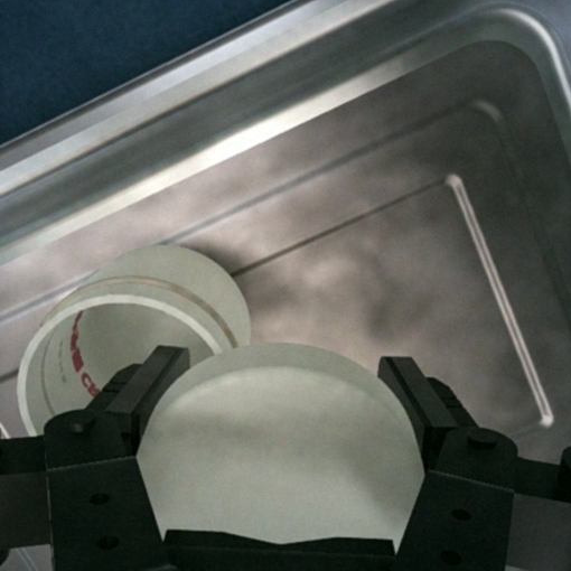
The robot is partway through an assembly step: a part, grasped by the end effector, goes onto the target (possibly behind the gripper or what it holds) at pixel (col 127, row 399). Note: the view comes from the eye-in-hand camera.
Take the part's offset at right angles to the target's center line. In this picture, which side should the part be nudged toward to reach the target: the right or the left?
It should be nudged toward the left.
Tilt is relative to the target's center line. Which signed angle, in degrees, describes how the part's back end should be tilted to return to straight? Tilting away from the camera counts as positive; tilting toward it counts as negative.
-6.4°
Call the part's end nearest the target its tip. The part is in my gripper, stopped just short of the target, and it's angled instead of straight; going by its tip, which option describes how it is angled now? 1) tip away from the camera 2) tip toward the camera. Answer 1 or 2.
2
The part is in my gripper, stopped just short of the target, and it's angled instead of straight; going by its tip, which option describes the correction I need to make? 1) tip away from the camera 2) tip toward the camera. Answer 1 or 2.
1
